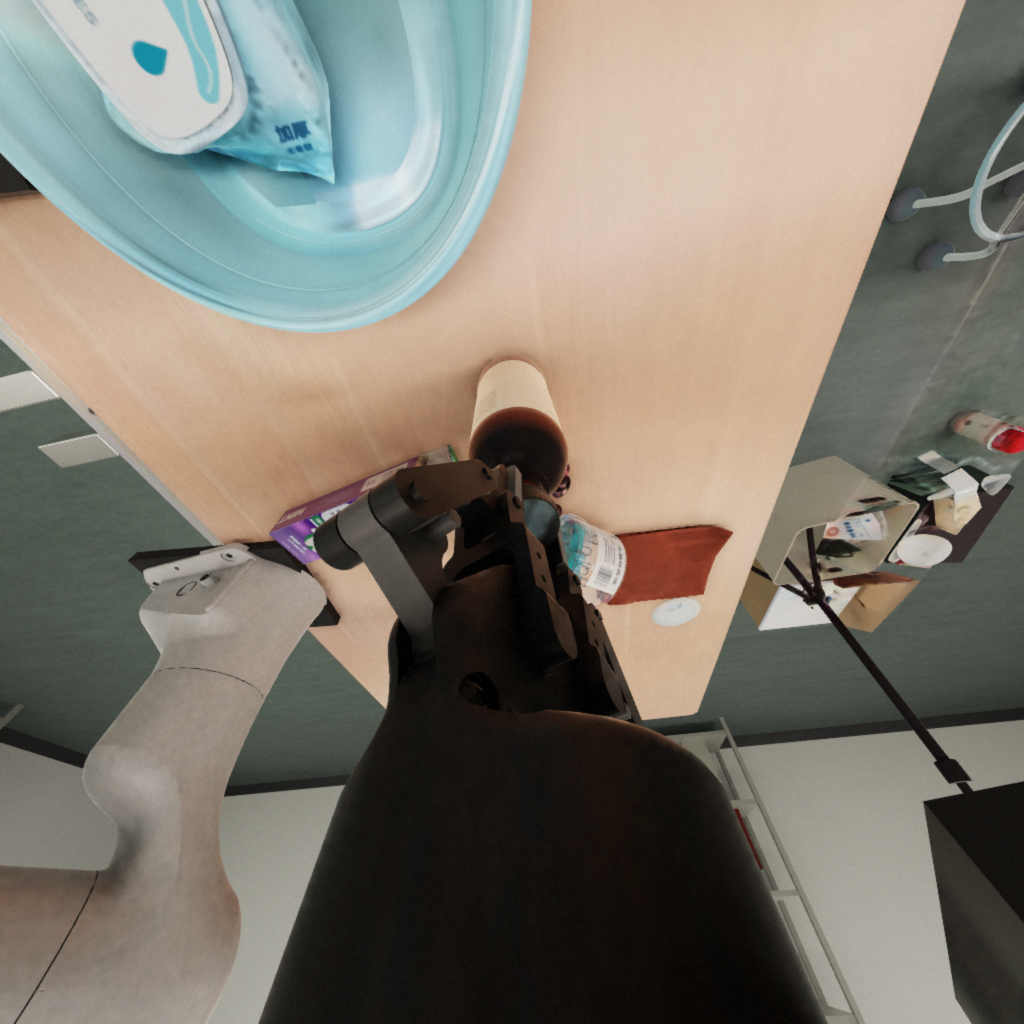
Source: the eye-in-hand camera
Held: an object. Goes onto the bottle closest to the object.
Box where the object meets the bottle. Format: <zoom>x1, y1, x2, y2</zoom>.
<zoom>450, 420, 590, 560</zoom>
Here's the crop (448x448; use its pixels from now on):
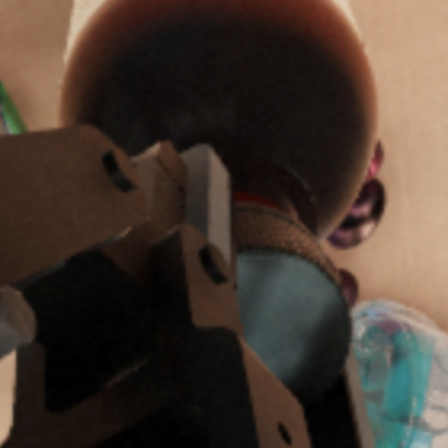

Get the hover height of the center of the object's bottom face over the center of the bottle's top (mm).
24.7 mm

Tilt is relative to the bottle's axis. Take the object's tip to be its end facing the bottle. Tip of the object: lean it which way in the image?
Right

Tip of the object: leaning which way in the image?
Left

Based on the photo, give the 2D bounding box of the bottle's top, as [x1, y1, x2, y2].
[138, 151, 316, 299]

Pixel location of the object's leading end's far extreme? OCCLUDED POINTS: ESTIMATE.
(243,377)

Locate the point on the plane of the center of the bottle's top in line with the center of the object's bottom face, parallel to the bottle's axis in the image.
(226,205)

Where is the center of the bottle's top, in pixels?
(227,229)

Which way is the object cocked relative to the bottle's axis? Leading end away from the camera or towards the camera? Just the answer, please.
away

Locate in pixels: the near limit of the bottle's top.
(220,151)

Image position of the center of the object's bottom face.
(233,293)

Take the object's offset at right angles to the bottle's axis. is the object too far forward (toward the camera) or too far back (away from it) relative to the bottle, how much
too far forward, 5.1 mm

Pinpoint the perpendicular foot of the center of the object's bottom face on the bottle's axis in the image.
(234,318)
